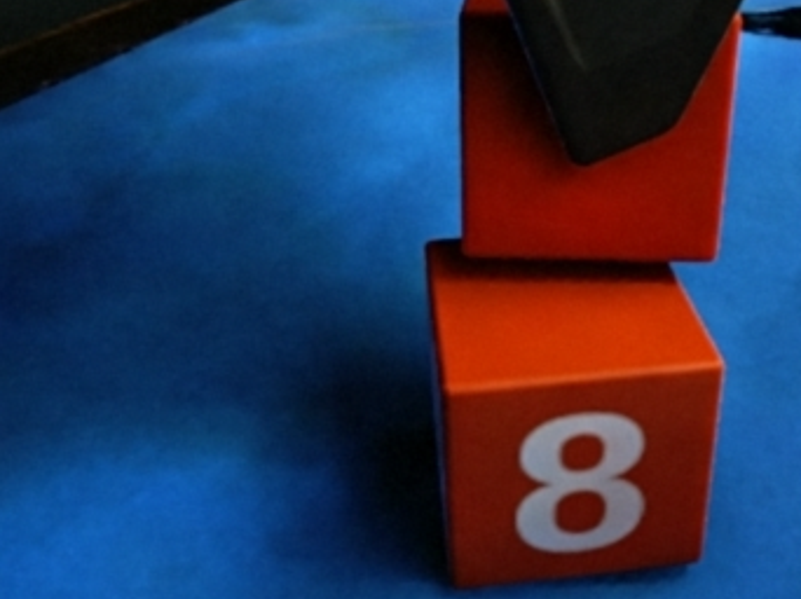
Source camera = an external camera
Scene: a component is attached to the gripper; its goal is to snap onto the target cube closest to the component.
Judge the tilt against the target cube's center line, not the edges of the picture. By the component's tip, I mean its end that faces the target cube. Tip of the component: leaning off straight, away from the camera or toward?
Toward

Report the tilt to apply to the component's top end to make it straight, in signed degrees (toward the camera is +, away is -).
+4°

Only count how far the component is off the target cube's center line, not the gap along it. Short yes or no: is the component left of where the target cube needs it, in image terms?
No

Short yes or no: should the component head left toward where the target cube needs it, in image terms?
Yes

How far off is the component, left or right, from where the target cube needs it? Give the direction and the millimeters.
3 mm right

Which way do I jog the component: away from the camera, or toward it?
toward

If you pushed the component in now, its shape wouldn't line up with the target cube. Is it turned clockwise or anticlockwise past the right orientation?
It's turned clockwise past it.

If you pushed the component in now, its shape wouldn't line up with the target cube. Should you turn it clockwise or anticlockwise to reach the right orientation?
Turn it anticlockwise.
